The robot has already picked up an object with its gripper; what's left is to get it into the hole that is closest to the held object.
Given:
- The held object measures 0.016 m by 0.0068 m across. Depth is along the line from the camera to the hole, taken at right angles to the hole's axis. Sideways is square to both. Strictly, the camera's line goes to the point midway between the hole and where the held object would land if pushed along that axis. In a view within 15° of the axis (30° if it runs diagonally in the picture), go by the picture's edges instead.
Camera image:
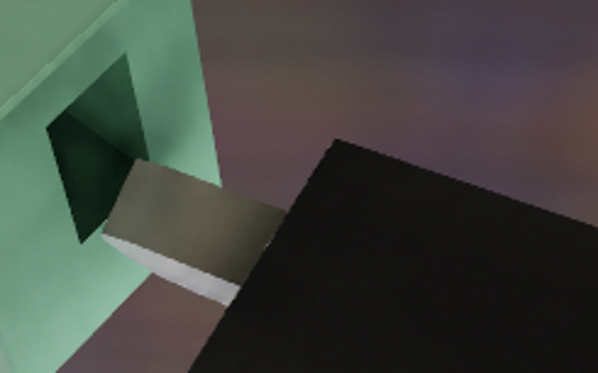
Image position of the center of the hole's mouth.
(102, 151)

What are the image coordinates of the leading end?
(134, 213)

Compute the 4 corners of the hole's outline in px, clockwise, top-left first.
(45, 127), (125, 51), (152, 173), (80, 245)

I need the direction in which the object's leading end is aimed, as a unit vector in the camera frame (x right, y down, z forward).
[-0.85, -0.26, 0.46]

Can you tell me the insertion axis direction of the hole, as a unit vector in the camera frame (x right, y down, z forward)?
[-0.75, -0.47, 0.46]

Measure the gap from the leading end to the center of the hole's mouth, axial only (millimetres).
2.8 mm

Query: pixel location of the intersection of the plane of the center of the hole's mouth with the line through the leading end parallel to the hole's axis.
(110, 195)

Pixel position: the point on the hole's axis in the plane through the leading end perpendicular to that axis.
(126, 169)

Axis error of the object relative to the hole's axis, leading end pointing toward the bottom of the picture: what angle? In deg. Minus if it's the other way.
13.2

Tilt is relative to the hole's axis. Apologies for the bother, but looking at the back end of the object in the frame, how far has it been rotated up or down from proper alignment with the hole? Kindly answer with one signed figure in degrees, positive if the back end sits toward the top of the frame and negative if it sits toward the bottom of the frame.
+13.2°

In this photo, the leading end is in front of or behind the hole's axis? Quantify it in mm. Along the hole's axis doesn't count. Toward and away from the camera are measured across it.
Behind, 6.1 mm

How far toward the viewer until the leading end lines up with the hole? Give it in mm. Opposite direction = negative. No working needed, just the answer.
6.1

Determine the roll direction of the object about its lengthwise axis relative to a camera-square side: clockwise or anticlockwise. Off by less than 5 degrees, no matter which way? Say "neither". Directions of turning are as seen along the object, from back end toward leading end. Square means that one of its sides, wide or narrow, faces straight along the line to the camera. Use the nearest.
Clockwise

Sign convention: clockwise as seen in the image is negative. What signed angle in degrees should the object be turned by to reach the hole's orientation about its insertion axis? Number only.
-18.5
